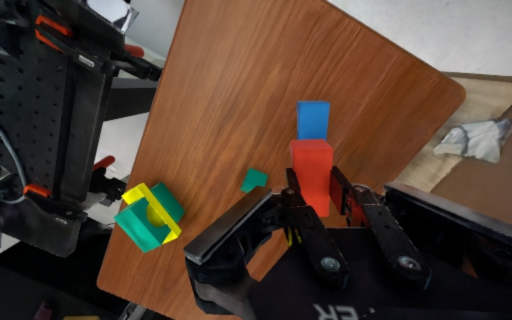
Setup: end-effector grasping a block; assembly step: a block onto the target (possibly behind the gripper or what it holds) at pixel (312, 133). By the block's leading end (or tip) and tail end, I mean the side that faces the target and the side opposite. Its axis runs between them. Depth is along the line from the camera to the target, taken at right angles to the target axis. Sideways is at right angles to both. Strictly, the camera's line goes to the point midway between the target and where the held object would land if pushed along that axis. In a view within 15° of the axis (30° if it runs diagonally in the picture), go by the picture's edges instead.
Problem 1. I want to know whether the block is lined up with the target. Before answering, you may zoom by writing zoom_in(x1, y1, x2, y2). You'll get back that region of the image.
zoom_in(230, 90, 400, 260)
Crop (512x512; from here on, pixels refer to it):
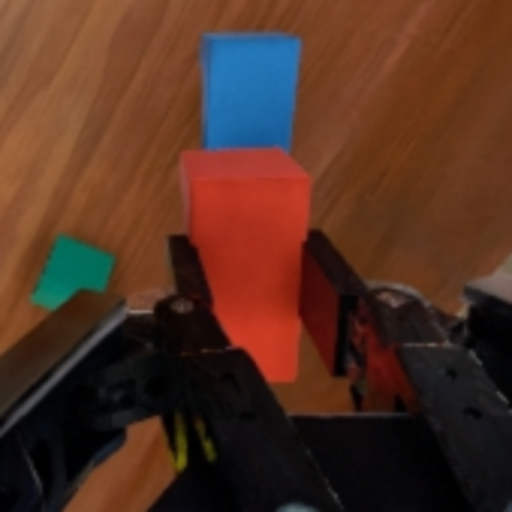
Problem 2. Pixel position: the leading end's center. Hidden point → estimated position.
(228, 243)
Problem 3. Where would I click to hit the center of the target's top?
(249, 131)
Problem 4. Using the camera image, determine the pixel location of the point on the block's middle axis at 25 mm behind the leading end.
(243, 280)
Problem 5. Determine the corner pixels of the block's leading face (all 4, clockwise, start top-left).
(179, 149), (282, 145), (272, 327), (179, 328)
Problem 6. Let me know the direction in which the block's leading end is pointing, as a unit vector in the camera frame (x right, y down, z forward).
[0.06, -0.35, 0.93]
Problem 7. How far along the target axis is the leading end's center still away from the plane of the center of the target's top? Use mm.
Unclear from this far: about 27 to 49 mm. A closer look would settle it.
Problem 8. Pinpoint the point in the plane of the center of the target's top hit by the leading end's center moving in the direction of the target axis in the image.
(214, 208)
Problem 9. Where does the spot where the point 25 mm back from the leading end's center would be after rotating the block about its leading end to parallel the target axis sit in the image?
(242, 279)
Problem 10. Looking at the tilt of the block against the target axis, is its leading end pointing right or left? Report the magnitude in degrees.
0°
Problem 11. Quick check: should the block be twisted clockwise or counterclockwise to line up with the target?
clockwise
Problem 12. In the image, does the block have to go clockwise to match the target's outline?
Yes.
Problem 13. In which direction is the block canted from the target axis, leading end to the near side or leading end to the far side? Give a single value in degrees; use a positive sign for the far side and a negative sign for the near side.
-1
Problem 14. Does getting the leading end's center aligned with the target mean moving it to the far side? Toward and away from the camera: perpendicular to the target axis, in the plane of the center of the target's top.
no
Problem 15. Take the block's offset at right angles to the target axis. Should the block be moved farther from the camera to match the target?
No
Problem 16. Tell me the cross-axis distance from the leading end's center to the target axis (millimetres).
29.7 mm
